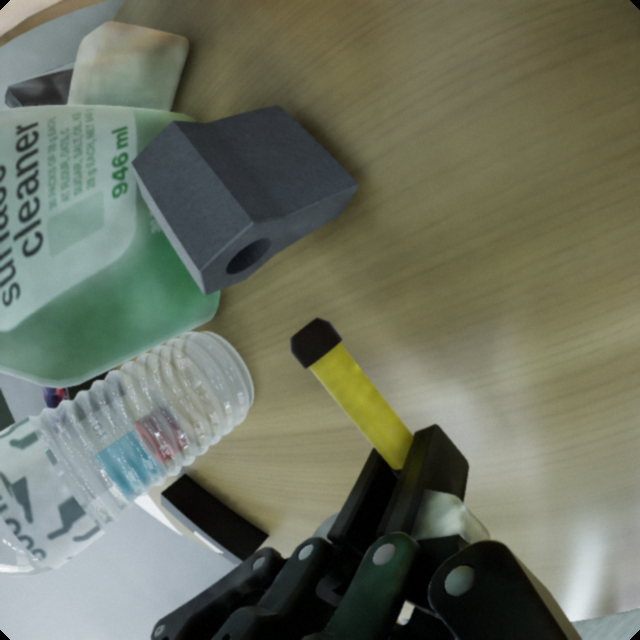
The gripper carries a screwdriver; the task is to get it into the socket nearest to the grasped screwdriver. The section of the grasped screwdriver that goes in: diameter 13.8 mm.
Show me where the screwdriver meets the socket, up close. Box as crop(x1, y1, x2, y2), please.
crop(180, 170, 460, 450)
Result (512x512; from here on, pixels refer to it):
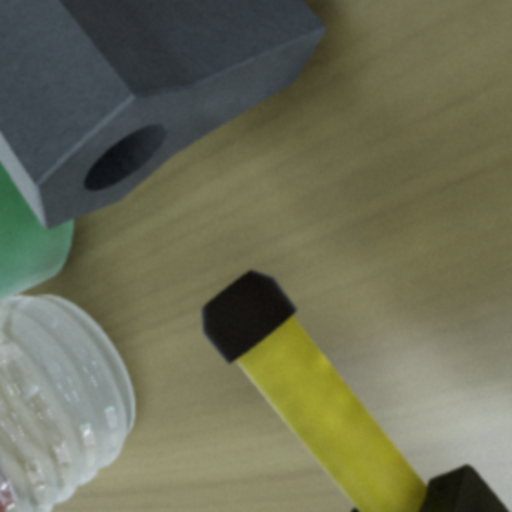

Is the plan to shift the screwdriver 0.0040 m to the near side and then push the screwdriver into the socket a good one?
Yes. It's already straight, so go ahead.
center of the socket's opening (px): (126, 158)
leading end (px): (226, 289)
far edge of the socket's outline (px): (135, 171)
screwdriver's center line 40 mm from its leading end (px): (381, 484)
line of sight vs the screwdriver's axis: 87°
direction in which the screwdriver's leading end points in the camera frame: [-0.62, -0.78, 0.03]
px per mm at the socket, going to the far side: 2.2

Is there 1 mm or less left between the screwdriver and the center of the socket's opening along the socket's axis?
no
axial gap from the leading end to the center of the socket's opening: 0.0250 m
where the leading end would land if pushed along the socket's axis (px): (131, 165)
